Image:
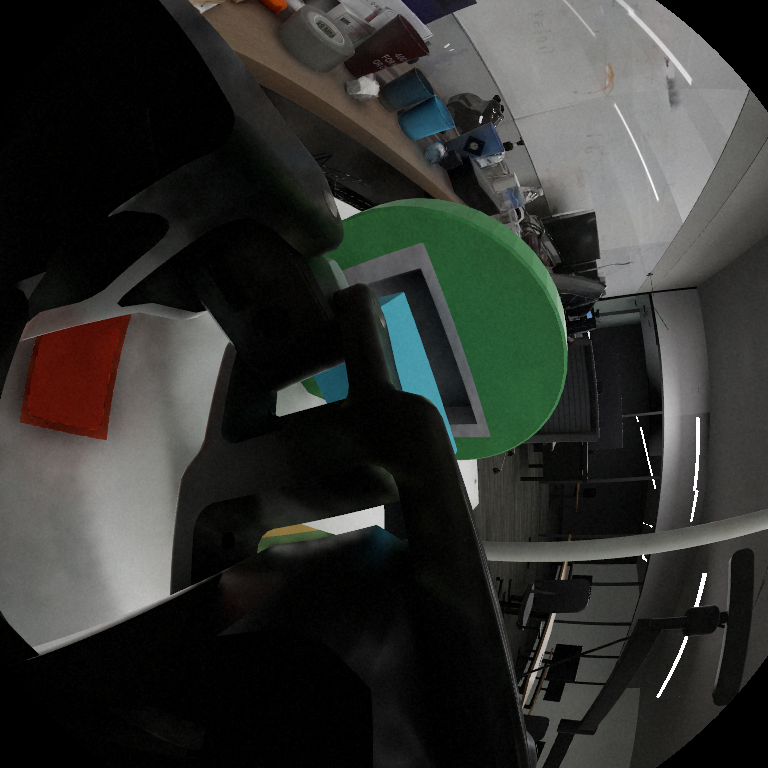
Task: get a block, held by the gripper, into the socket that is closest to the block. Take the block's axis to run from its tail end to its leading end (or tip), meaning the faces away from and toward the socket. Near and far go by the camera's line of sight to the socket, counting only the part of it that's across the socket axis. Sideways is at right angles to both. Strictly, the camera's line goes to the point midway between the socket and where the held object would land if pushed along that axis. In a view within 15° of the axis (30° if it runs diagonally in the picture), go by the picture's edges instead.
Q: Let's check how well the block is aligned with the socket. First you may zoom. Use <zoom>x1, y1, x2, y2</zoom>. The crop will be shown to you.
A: <zoom>230, 240, 510, 520</zoom>
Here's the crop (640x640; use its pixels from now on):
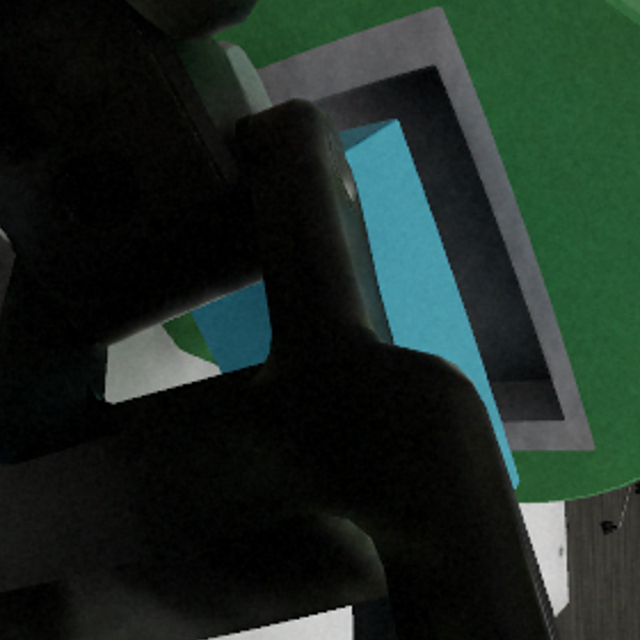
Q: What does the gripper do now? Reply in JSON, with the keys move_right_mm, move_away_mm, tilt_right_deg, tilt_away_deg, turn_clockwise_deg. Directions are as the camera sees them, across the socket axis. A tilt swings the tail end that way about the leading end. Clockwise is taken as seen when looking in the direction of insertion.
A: {"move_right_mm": -0.2, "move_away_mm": 0.0, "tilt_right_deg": 9, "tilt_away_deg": -1, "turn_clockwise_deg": 0}
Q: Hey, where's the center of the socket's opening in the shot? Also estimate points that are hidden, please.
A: (413, 276)
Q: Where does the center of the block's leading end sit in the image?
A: (385, 322)
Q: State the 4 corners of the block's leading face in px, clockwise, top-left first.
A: (241, 156), (397, 117), (520, 481), (375, 463)
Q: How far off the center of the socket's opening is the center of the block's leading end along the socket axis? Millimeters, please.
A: 13.0 mm
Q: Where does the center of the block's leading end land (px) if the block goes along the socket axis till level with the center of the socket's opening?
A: (414, 277)
